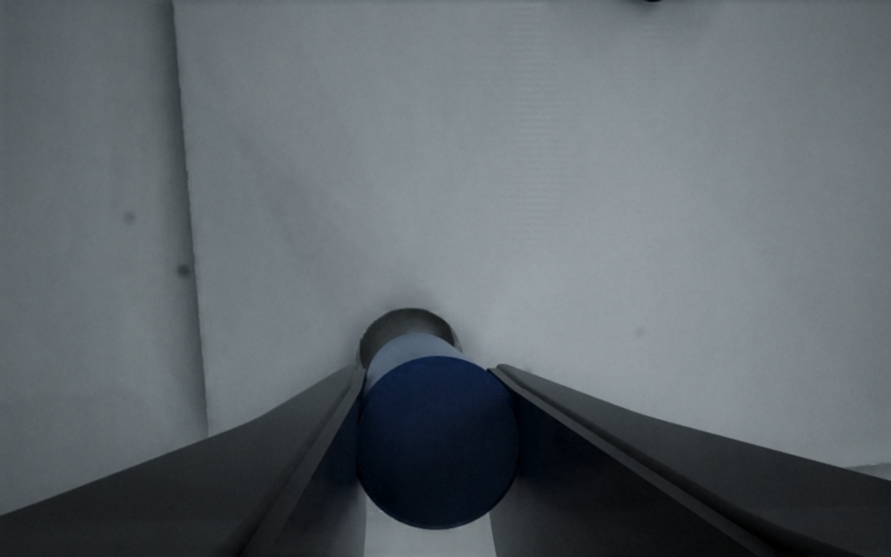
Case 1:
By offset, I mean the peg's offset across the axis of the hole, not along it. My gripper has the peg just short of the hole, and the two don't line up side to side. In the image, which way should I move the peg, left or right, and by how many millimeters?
Left, 1.1 mm
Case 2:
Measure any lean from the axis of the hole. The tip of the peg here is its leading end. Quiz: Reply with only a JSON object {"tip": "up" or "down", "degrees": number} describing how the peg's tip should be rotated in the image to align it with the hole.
{"tip": "up", "degrees": 3}
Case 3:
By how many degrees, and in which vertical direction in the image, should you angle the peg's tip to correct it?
3° up
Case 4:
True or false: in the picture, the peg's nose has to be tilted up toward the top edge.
True
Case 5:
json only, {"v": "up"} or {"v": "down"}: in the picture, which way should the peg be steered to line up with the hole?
{"v": "up"}
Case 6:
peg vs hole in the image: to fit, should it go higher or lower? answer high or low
high
